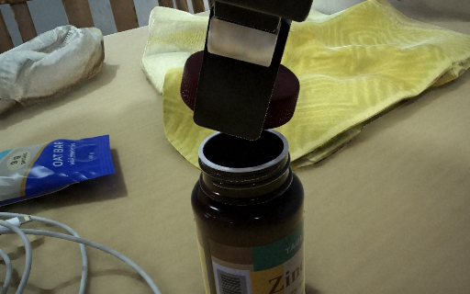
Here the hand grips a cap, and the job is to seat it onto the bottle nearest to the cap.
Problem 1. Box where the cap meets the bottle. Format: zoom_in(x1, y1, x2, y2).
zoom_in(170, 50, 350, 230)
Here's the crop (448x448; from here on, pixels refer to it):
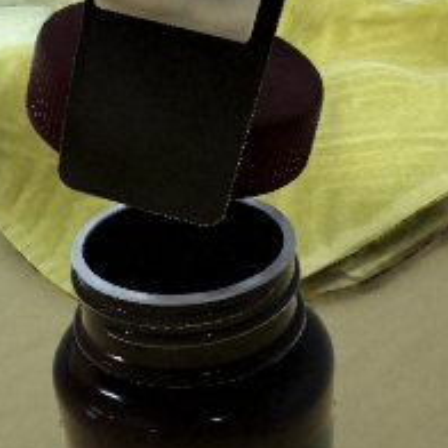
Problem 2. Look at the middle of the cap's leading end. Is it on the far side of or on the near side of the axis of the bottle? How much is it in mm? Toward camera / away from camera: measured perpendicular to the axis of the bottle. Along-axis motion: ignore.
3.6 mm to the near side
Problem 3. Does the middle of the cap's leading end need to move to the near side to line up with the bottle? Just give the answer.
no
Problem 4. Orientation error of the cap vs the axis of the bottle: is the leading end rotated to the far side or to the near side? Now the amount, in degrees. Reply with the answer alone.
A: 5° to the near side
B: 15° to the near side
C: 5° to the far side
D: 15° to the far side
C
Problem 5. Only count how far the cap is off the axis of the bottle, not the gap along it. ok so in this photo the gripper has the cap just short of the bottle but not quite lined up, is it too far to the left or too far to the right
too far to the left
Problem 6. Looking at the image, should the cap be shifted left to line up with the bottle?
No
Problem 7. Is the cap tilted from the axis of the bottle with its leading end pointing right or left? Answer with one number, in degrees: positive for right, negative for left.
-15
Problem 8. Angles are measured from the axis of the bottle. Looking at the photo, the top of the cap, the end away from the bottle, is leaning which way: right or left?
right
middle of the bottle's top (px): (183, 239)
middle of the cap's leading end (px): (168, 122)
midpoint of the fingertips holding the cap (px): (172, 123)
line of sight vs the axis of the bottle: 60°
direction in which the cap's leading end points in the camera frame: [-0.19, 0.82, 0.55]
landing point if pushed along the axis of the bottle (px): (179, 251)
